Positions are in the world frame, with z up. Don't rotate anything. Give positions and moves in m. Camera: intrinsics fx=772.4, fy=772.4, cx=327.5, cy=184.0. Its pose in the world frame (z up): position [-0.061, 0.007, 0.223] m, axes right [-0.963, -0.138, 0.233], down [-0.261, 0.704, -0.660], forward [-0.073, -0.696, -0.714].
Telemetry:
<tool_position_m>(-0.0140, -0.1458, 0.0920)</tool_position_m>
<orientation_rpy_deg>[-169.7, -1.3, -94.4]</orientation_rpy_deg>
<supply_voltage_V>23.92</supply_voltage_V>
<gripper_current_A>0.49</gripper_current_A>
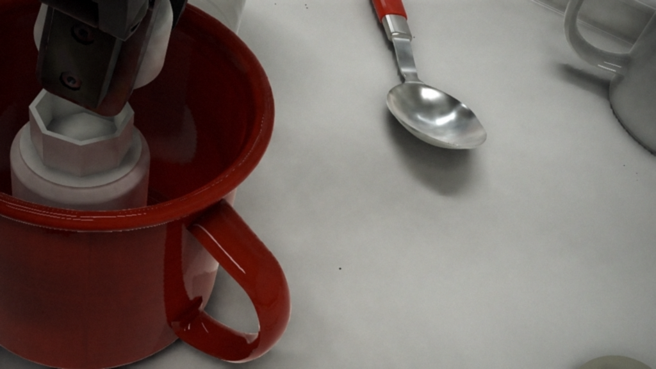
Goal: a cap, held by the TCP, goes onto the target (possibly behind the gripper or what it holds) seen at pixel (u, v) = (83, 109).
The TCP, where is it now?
(-0.0140, -0.1458, 0.0920)
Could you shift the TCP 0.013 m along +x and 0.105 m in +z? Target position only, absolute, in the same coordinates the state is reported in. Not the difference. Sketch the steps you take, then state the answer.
Now at (-0.0140, -0.1458, 0.0920)
Move by (0.0130, 0.0000, 0.1050)
x: -0.0140 + 0.0130 = -0.0010
y: -0.1458 + 0.0000 = -0.1458
z: 0.0920 + 0.1050 = 0.1970
Answer: (-0.0010, -0.1458, 0.1970)
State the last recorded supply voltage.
23.92 V
